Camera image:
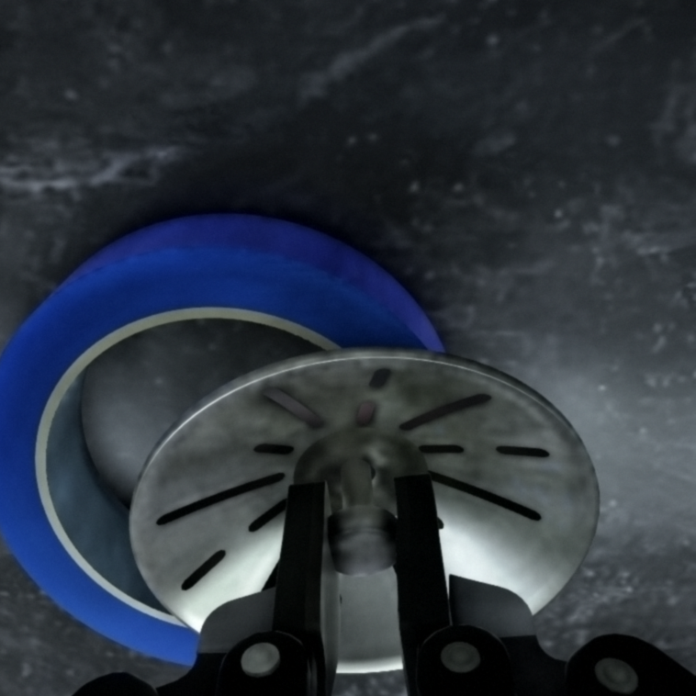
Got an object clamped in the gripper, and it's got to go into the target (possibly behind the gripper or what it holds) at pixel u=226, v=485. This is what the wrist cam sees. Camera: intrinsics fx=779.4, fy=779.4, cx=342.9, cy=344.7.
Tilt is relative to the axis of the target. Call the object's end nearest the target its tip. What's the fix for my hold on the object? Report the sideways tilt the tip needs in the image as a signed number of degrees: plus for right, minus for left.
5°
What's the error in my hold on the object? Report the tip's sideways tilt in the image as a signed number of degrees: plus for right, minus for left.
-5°
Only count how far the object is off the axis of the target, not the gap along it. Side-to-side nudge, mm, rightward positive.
-27.3 mm
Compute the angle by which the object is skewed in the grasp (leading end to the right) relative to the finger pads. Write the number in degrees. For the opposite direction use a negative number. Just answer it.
-2
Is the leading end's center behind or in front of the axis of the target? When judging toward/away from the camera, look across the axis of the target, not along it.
In front
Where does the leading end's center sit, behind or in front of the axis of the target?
In front
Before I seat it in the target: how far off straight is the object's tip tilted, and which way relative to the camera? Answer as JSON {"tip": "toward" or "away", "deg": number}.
{"tip": "toward", "deg": 12}
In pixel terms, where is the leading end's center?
(361, 472)
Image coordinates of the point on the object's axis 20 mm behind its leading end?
(367, 551)
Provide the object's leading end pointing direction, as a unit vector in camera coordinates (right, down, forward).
[-0.04, -0.58, 0.81]
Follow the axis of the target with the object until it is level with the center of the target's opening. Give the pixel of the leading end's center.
(360, 455)
